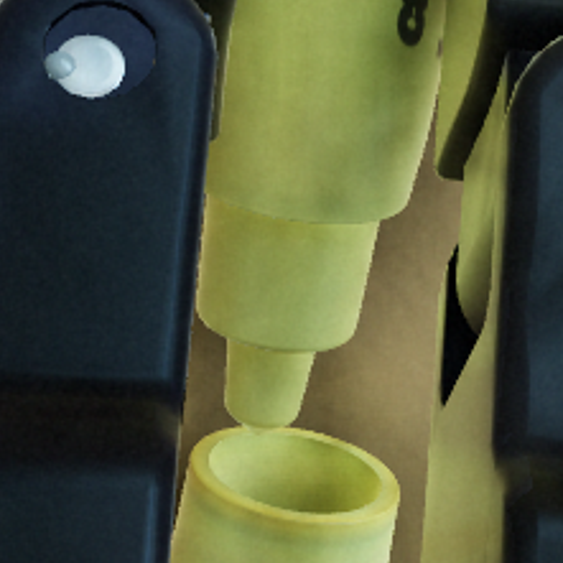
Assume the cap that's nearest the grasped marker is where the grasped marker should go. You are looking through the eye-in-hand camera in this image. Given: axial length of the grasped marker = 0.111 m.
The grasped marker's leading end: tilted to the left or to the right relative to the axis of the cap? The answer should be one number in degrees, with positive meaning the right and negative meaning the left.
1
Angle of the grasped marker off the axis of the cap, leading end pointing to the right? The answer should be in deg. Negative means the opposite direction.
1
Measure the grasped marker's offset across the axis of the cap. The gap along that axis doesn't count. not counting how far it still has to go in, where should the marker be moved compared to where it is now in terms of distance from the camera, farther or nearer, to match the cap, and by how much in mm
farther, 1 mm
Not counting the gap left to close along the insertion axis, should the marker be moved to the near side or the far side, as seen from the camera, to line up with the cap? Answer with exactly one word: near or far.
far
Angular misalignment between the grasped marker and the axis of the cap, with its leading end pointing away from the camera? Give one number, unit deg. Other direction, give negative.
1
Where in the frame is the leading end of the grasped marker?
(257,436)
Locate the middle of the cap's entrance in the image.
(295,472)
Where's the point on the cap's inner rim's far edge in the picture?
(301,436)
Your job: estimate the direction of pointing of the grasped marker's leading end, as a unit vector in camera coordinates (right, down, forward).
[-0.15, 0.96, 0.23]
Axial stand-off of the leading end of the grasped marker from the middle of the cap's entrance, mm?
3 mm
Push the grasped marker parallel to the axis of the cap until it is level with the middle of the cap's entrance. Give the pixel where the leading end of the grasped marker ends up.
(250,472)
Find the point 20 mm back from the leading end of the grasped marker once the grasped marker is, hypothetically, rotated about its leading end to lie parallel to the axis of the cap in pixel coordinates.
(306,170)
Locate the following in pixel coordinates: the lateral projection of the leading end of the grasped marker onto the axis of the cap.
(302,436)
